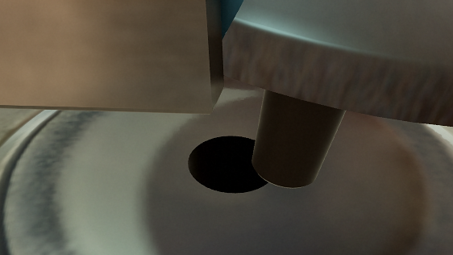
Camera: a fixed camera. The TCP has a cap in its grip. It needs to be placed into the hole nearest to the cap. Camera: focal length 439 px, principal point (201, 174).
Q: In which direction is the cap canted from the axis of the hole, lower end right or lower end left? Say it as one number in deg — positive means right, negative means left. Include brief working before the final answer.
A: Lower end at (283, 170)
30 mm back along its center line: (323, 37)
If it were straight, that would be at (301, 41)
The difference has a component of 22.9 px right
At about 5.69 px/mm, that's 22.9 / 5.69 = 4.0 mm
Its rear end leans asin(4.0 / 30) = 8° that way, so its lower end points left
Answer: -8
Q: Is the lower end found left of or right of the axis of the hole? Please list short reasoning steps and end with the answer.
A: Lower end at (283, 170), hole at (232, 162)
Gap along the axis ≈ 3.1 mm
Pushed straight in, it lands at (281, 180)
Its miss has a component of 50.7 px right
Scale that way ≈ 4.34 px/mm
Offset = 50.7 / 4.34 = 11.7 mm
Answer: Right
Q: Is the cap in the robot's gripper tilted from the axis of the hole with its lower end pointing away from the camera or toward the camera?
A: Toward
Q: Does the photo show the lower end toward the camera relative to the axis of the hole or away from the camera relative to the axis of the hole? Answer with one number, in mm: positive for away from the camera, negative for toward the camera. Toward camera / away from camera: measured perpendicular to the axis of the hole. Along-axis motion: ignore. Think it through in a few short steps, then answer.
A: Lower end at (283, 170), hole at (232, 162)
Gap along the axis ≈ 3.1 mm
Pushed straight in, it lands at (281, 180)
Its miss has a component of 13.5 px toward the camera
Scale that way ≈ 2.79 px/mm
Offset = 13.5 / 2.79 = 4.8 mm
Answer: -4.8
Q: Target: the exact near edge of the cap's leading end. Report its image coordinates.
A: (283, 189)
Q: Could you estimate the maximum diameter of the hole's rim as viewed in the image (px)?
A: 89 px
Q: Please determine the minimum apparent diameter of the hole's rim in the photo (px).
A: 57 px
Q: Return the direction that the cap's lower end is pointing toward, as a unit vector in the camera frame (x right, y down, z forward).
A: [-0.13, 0.80, 0.59]
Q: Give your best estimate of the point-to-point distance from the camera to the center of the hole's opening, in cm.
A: 10.5 cm
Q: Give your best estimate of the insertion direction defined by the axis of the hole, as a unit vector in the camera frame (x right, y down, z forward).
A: [0.02, 0.75, 0.66]
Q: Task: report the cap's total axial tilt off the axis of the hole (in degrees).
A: 10°
